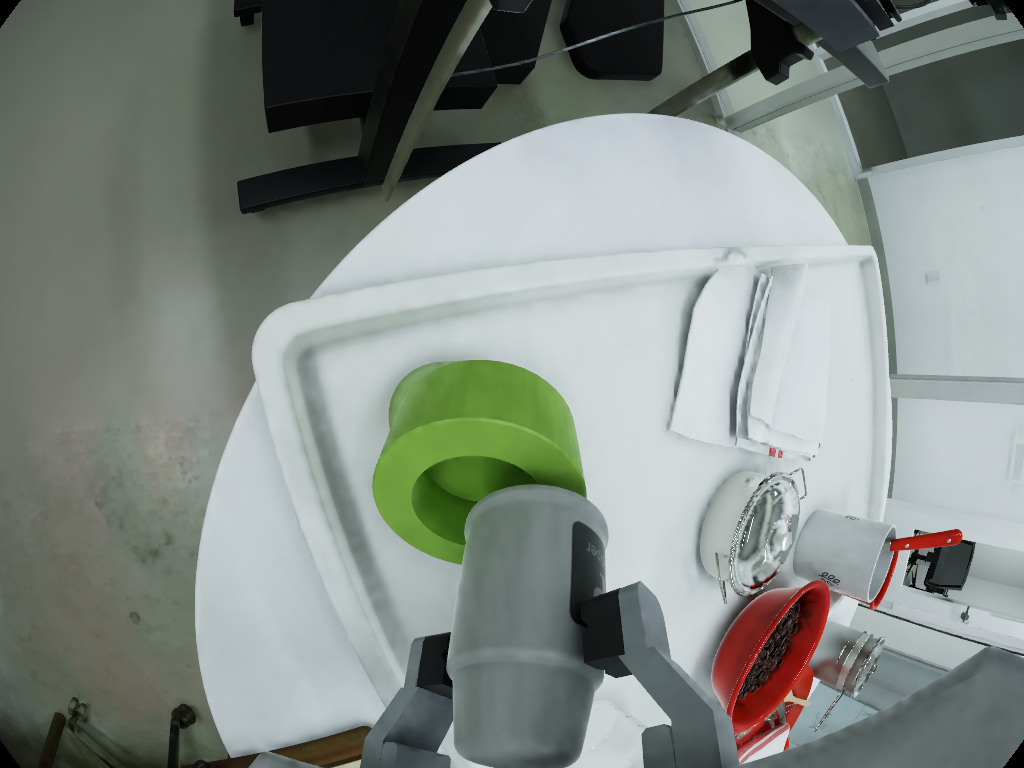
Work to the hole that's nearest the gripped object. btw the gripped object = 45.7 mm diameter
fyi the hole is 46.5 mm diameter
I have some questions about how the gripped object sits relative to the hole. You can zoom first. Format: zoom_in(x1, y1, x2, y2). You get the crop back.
zoom_in(250, 198, 820, 768)
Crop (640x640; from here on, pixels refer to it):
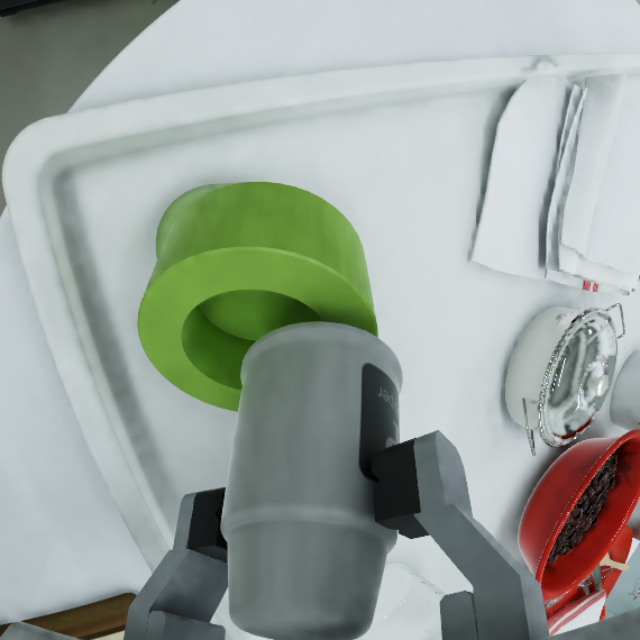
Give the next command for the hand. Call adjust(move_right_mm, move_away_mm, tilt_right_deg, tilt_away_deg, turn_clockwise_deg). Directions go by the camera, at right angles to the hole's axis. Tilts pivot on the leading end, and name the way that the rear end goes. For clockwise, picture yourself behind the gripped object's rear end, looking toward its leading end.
adjust(-19.6, 1.6, 5, 1, 0)
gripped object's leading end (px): (321, 378)
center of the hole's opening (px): (256, 346)
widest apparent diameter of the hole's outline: 151 px
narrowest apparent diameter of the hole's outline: 102 px
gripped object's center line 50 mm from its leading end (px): (308, 541)
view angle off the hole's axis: 47°
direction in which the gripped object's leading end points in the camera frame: [0.10, -0.49, 0.87]
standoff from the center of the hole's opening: 13.1 mm
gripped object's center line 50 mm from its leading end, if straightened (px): (327, 543)
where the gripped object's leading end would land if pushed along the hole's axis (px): (320, 345)
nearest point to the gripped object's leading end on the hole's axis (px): (252, 379)
